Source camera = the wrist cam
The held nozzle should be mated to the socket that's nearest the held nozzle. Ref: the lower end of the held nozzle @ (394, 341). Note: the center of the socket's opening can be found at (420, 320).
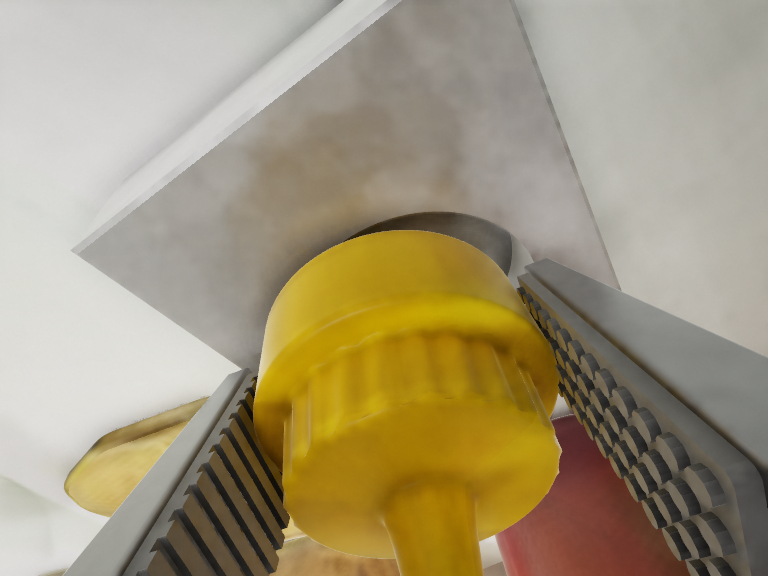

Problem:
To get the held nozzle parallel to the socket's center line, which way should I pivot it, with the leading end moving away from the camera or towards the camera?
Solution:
Towards
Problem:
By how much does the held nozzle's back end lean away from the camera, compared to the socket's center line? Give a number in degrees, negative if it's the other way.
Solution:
-4
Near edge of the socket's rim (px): (397, 216)
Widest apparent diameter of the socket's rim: 248 px
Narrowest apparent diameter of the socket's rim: 179 px
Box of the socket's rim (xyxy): [295, 212, 538, 397]
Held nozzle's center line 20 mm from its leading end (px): (410, 417)
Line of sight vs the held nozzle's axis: 43 deg
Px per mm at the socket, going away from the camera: 3.2
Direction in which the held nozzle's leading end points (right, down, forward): [-0.12, -0.57, 0.82]
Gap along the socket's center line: 5.1 mm
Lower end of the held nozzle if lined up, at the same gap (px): (424, 336)
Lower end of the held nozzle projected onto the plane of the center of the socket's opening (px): (391, 325)
